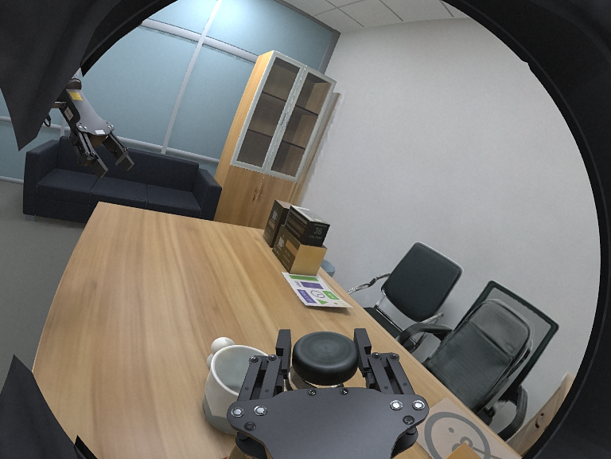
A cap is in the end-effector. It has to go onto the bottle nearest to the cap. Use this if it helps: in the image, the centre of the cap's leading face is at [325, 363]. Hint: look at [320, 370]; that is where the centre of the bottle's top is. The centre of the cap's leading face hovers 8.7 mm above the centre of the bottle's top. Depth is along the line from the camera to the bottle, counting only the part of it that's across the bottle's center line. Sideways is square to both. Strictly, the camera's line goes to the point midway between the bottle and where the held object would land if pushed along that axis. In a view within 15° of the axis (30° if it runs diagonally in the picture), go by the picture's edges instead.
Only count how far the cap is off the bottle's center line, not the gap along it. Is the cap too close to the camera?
Yes.
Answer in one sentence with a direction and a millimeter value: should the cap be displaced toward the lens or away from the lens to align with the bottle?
It should be displaced 2 mm away from the lens.
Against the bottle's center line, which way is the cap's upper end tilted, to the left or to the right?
left
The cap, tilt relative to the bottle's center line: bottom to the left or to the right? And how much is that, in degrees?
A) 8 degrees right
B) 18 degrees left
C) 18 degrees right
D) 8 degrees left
C
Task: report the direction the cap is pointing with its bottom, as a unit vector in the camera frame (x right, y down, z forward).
[-0.03, 0.97, 0.25]
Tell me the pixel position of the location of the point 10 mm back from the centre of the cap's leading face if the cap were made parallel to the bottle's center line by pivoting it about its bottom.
[331, 352]
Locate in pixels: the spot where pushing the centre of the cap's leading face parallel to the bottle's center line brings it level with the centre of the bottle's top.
[319, 372]
